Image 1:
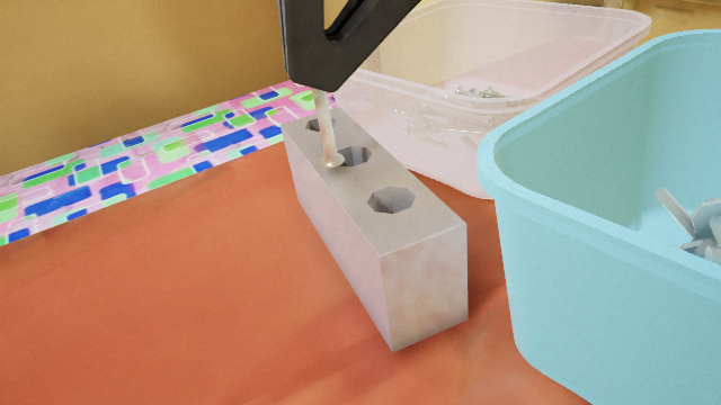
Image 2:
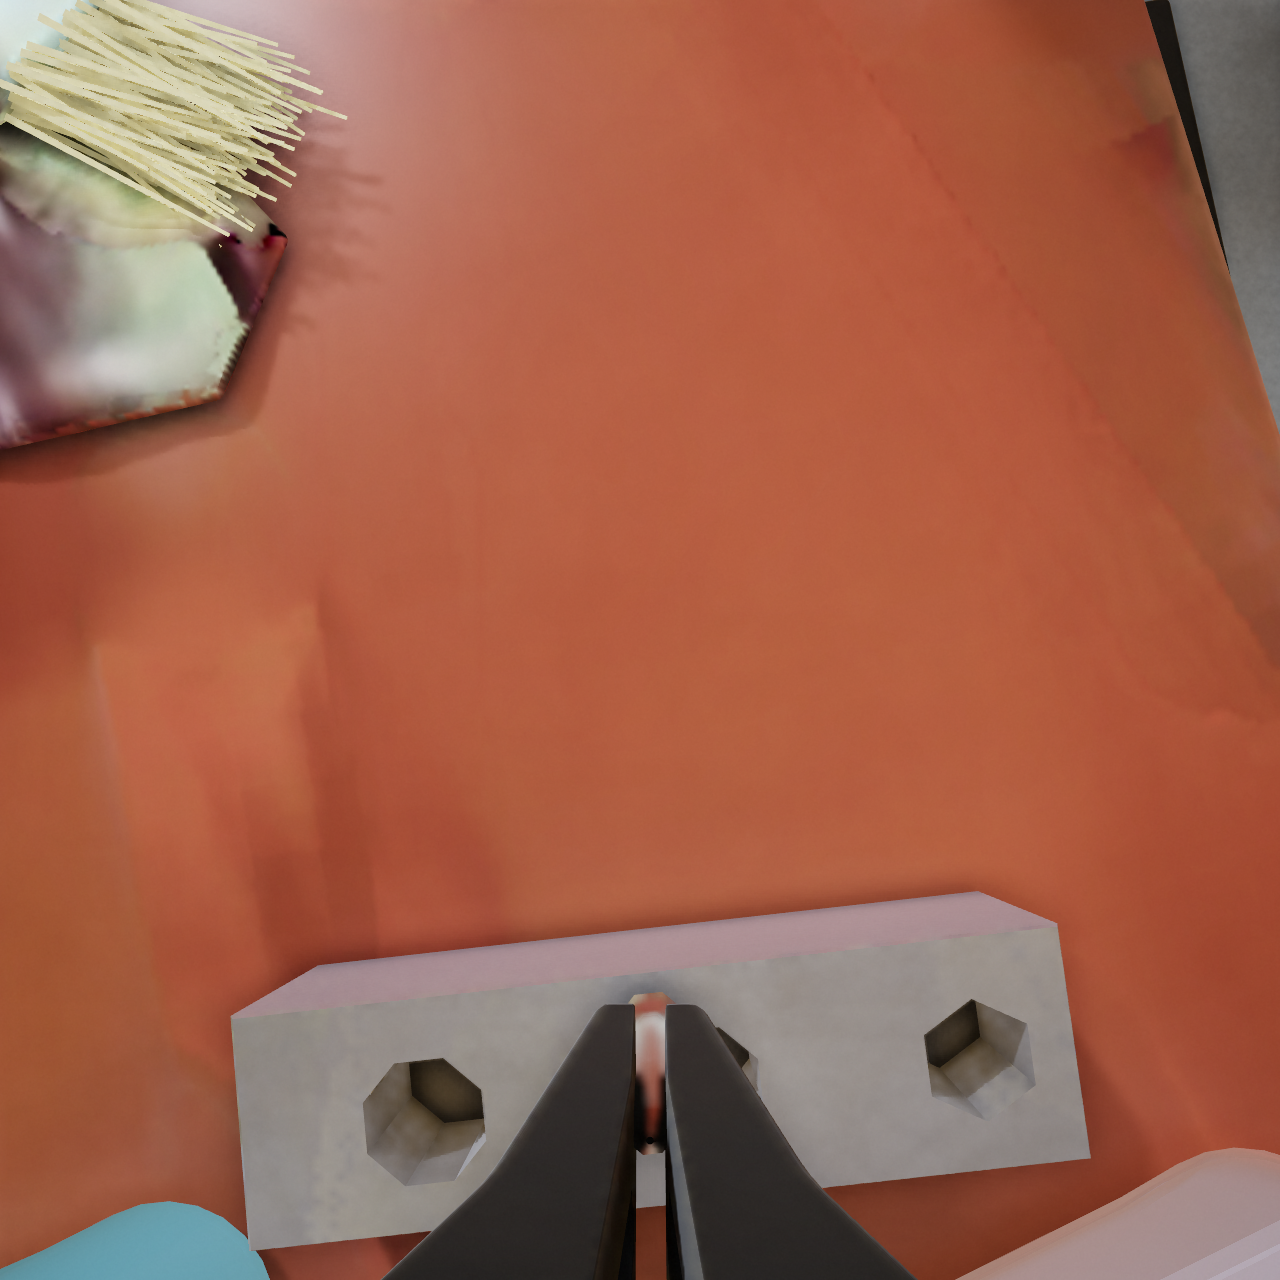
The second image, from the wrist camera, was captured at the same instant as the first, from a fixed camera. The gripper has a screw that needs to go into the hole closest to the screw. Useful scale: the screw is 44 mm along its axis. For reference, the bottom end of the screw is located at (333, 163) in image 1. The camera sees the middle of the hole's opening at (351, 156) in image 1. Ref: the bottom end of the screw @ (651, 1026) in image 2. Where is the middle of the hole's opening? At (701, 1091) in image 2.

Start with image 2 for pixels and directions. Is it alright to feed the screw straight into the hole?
Not yet. Shift the screw 5 mm to the right and 7 mm toward the bottom of the picture. Then guide it straight in.
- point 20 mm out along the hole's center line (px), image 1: (342, 101)
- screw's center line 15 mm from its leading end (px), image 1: (324, 122)
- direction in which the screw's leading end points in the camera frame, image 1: [0.14, 0.82, 0.56]
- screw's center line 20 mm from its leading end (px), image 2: (651, 1067)
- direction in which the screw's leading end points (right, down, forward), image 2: [0.01, 0.10, 0.99]
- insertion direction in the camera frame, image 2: [0.02, 0.10, 1.00]
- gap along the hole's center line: 2 mm
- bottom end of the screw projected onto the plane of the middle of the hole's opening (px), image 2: (652, 1022)
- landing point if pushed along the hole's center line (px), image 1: (334, 169)
